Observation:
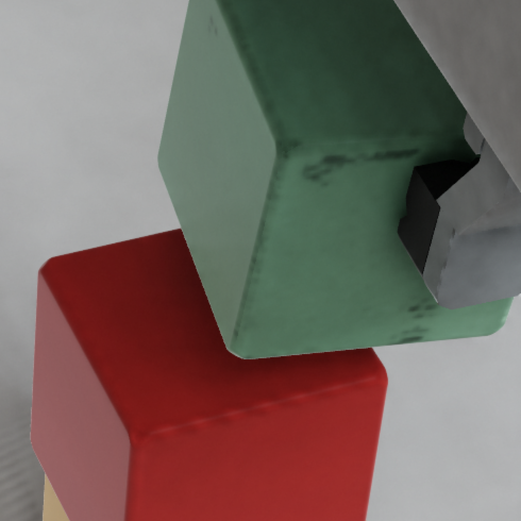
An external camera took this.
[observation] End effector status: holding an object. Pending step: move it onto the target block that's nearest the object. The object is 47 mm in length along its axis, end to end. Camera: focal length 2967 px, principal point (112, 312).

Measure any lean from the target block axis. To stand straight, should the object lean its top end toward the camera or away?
away
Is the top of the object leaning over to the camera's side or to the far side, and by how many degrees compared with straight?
To the camera's side, 2 degrees.
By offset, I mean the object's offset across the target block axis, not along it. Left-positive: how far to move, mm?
17.7 mm
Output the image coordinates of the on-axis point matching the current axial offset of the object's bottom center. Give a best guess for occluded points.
(220, 226)
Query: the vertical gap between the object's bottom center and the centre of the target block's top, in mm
20.1 mm
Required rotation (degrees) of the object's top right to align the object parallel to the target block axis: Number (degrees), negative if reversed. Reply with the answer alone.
-5
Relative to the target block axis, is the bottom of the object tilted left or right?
left
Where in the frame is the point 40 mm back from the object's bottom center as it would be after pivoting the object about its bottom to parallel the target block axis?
(351, 59)
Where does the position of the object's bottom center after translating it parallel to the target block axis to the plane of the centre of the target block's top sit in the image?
(313, 336)
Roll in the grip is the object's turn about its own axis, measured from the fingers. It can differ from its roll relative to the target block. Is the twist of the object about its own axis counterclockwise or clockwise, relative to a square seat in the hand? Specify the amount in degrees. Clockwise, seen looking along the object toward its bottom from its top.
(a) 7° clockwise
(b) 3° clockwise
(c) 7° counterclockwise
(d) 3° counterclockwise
a
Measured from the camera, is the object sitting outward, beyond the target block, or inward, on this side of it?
Inward
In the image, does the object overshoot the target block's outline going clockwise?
Yes.
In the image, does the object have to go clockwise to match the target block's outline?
No.
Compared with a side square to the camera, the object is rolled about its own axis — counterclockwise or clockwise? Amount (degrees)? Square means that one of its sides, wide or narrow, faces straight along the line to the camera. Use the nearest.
counterclockwise, 28°
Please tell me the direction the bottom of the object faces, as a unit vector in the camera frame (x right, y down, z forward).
[-0.14, 0.69, 0.71]
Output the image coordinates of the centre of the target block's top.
(211, 314)
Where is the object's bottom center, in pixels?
(325, 248)
